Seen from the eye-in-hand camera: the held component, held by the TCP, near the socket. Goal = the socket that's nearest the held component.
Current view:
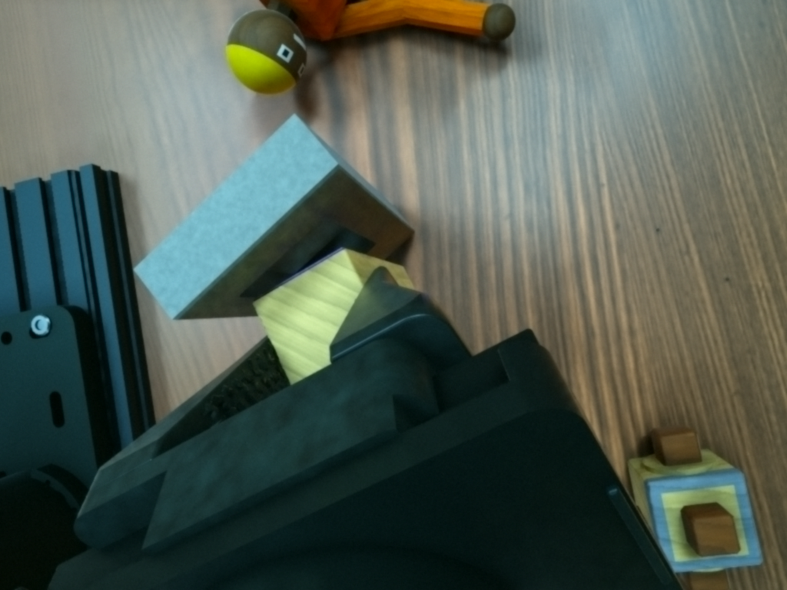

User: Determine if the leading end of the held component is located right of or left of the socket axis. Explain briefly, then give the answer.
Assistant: Leading end at (337, 279), socket at (318, 266)
Gap along the axis ≈ 7.5 mm
Pushed straight in, it lands at (323, 262)
Its miss has a component of 5.7 px right
Scale that way ≈ 3.04 px/mm
Offset = 5.7 / 3.04 = 1.9 mm
Answer: Right
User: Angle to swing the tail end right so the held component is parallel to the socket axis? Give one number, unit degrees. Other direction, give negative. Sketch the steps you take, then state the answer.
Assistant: Leading end at (337, 279)
10 mm back along its center line: (350, 306)
If it were straight, that would be at (356, 302)
The difference has a component of 7.1 px left
At about 3.08 px/mm, that's 7.1 / 3.08 = 2.3 mm
Its tail end leans asin(2.3 / 10) = 13° that way, so its leading end points right
Answer: 13
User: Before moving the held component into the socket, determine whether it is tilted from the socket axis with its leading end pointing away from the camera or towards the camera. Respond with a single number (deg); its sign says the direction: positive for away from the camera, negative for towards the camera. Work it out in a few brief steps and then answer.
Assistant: If it were straight, the held component would be seen about 77° from end-on
It's seen about 78° from end-on
Its tail end leans 78 - 77 = 1° away from the camera, so its leading end points towards the camera
Answer: -1
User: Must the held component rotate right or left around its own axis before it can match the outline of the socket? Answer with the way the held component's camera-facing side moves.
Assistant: Right
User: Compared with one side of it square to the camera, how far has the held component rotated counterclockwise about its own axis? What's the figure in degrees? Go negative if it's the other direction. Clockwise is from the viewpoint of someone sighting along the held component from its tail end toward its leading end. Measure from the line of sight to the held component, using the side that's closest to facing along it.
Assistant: 17
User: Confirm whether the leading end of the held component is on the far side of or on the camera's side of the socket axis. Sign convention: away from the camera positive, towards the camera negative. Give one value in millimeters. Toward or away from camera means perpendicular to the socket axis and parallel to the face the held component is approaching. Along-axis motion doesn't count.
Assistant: 0.4
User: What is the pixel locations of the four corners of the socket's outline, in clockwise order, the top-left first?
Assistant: (237, 297), (324, 217), (377, 243), (315, 299)
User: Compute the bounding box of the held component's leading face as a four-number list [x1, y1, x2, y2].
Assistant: [249, 245, 402, 303]
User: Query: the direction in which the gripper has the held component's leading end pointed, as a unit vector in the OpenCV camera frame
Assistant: [-0.45, -0.88, 0.15]
